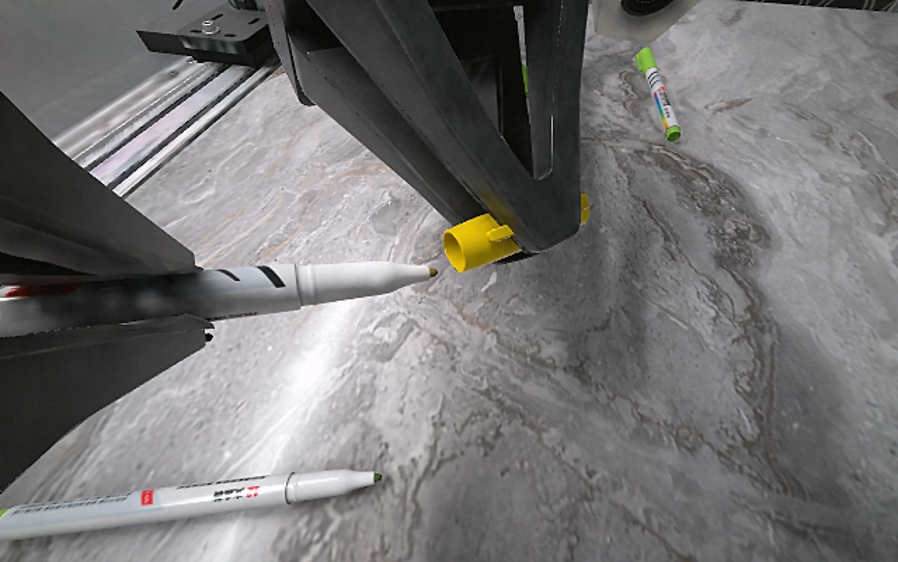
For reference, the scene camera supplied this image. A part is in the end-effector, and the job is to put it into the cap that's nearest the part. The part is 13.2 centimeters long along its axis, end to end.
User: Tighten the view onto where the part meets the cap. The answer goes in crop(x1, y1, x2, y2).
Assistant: crop(300, 210, 480, 390)
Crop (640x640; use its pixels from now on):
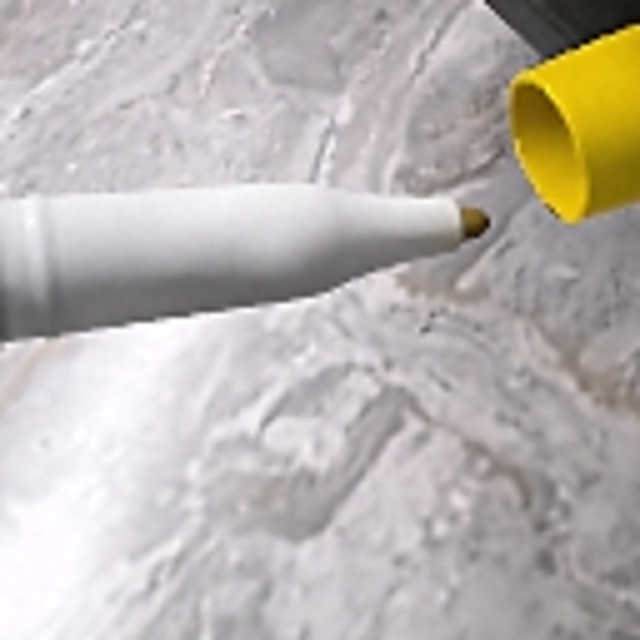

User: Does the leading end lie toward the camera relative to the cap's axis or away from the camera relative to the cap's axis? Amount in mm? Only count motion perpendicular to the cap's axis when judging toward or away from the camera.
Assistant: Away, 5.9 mm

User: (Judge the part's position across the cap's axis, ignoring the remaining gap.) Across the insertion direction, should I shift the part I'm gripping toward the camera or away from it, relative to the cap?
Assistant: I should shift it toward the camera.

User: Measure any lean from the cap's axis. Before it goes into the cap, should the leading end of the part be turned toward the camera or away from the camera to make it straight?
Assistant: toward

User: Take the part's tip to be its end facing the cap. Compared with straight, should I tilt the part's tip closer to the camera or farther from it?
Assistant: Closer to the camera.

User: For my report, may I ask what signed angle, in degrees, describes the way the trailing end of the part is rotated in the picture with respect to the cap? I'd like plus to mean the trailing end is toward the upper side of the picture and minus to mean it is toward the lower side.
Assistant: +15°

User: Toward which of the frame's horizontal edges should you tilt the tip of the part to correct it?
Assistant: Toward the top edge
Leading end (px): (489, 221)
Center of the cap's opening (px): (545, 150)
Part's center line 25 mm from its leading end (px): (122, 259)
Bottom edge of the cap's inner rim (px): (571, 216)
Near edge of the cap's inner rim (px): (571, 138)
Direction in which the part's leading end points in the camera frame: [0.91, -0.11, 0.41]
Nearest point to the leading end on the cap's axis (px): (498, 168)
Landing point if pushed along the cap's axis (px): (533, 203)
